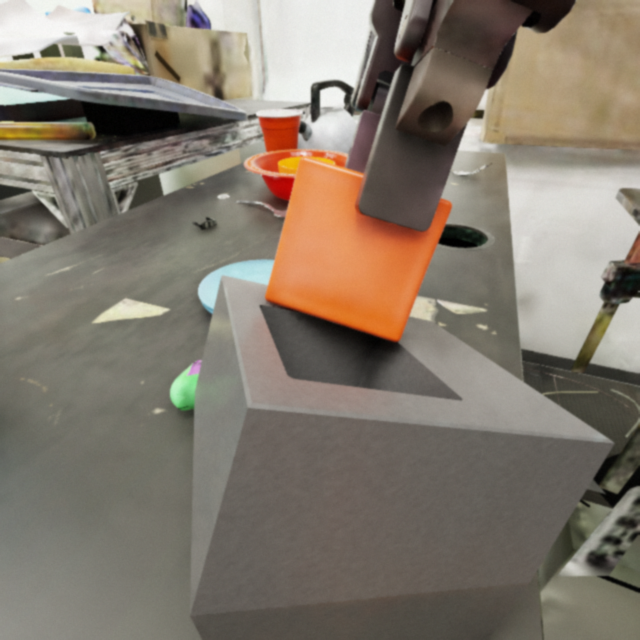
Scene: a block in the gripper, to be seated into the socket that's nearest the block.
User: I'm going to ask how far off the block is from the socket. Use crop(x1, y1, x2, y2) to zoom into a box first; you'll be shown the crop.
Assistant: crop(190, 130, 540, 480)
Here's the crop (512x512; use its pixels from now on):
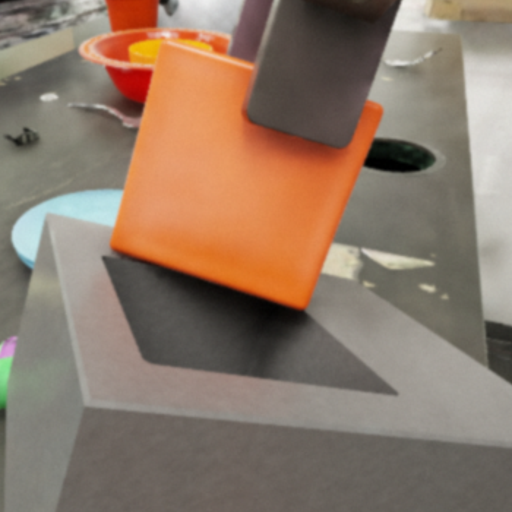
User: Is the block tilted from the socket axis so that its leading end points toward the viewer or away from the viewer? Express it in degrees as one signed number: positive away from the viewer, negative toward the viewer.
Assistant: -1
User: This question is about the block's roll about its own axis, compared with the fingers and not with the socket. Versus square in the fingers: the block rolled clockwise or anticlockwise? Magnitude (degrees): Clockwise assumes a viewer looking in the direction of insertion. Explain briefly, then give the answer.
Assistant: Across its leading end, its midline runs from x=129, y=232 to x=298, y=286
Square in the fingers, that would run from x=127, y=236 to x=295, y=281
So it's rolled about 12° clockwise
Answer: 12° clockwise
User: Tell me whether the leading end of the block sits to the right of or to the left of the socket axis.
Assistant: Left
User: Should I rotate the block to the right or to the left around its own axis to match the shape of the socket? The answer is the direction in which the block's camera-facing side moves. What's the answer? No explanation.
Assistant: Right
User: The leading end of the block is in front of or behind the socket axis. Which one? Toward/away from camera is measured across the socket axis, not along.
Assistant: Behind
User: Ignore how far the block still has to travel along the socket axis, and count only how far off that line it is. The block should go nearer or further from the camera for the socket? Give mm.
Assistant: Nearer, 37.5 mm.
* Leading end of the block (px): x=213, y=259
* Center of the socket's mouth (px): x=232, y=317
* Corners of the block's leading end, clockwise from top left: x=106, y=250, x=146, y=220, x=292, y=266, x=306, y=314
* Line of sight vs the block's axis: 77°
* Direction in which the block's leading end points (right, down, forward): [-0.28, 0.92, 0.27]
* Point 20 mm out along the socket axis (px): x=266, y=219
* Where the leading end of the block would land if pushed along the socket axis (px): x=212, y=261
